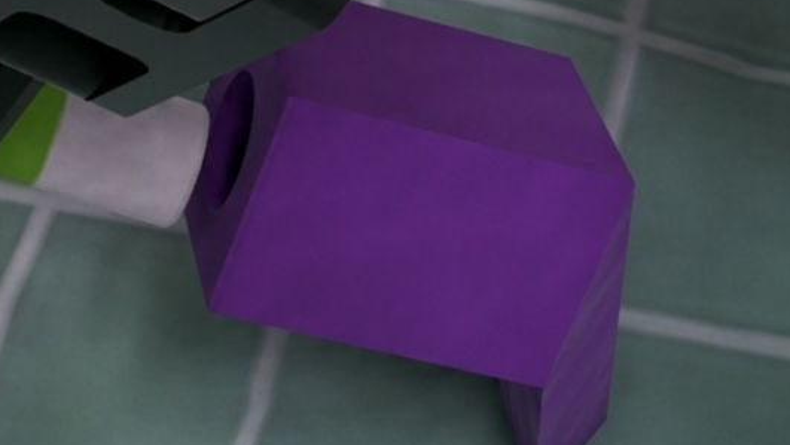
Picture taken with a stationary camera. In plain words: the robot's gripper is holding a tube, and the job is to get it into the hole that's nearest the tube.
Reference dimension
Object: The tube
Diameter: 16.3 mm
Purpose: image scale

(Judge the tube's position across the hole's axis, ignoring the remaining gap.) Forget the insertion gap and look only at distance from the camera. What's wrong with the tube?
Too far from the camera.
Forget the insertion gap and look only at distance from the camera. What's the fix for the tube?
Move it toward the camera.
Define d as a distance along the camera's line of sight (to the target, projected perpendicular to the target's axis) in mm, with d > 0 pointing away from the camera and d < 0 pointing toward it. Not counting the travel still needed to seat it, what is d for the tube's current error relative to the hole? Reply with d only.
4.5
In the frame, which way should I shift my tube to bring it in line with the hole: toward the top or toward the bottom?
top
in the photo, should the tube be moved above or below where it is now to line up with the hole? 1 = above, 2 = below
1
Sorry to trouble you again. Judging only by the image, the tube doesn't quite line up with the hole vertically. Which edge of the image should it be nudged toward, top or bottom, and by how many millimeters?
Top, 4.5 mm
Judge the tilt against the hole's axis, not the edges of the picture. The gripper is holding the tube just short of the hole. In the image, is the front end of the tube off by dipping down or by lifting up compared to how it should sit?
down
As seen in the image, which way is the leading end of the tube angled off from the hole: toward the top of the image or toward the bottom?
bottom
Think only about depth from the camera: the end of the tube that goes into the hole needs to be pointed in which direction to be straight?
Away from the camera
